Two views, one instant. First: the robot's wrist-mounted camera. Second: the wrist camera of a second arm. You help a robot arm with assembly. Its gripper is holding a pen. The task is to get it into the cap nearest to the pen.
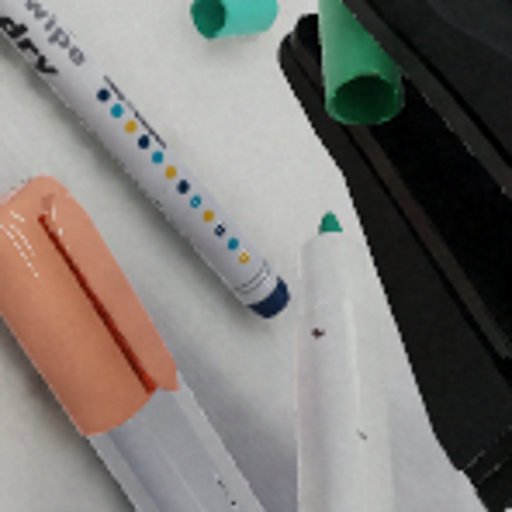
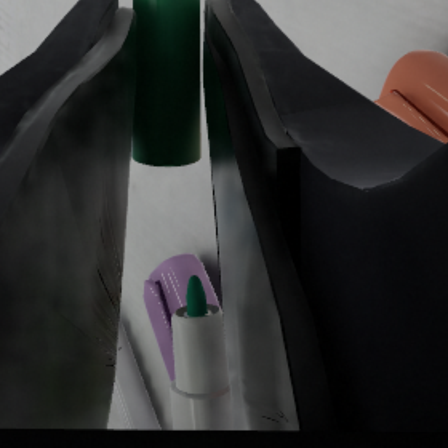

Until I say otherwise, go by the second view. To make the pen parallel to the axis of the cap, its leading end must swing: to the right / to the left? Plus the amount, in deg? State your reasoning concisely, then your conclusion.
Leading end at [194, 275]
20 mm back along its center line: [204, 394]
If it were straight, that would be at [194, 392]
The difference has a component of 10.4 px to the right
At about 5.72 px/mm, that's 10.4 / 5.72 = 1.8 mm
Its rear end leans asin(1.8 / 20) = 5° that way, so its leading end points to the left
Final answer: Right, 5°
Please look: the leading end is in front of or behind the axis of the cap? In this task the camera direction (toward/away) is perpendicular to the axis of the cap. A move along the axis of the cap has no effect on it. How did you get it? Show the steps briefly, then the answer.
The second view: leading end at [194, 275], cap at [166, 160]
The first view: leading end at [329, 212], cap at [365, 100]
Let g be the gap along the axis, d the offset away from the second view's camera, and s the offset to the right in the second view
s ≈ 4.8 mm
In the second view it looks 19.6 mm out along the axis: 0.99 g - 0.17 d = 19.6
In the first view it looks -7.0 mm across the axis (right is positive): -0.86 d - 0.51 s = -7.0
Solving: g = 20.7 mm, d = 5.3 mm
Final answer: Behind
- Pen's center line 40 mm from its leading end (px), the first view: [345, 471]
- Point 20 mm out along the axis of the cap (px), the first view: [376, 196]
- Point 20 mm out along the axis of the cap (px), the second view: [166, 279]
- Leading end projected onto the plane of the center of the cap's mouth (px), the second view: [193, 155]
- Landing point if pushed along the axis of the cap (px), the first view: [321, 112]
